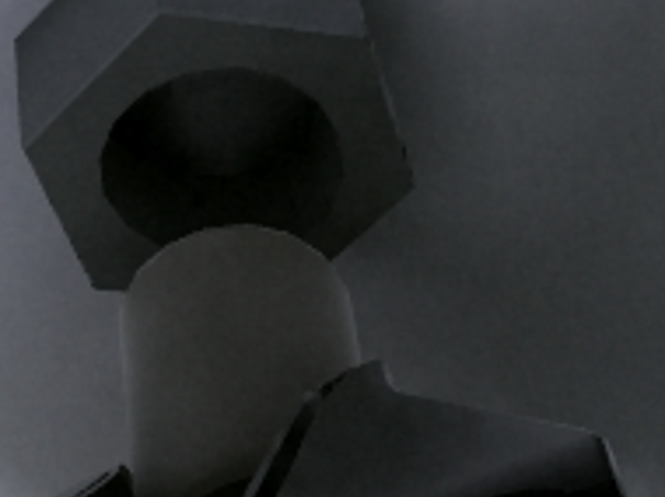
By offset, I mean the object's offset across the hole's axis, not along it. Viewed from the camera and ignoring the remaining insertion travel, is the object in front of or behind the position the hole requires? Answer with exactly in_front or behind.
behind

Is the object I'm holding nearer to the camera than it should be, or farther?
It's farther than it should be.

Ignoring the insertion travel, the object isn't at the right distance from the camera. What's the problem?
It's too far from the camera.
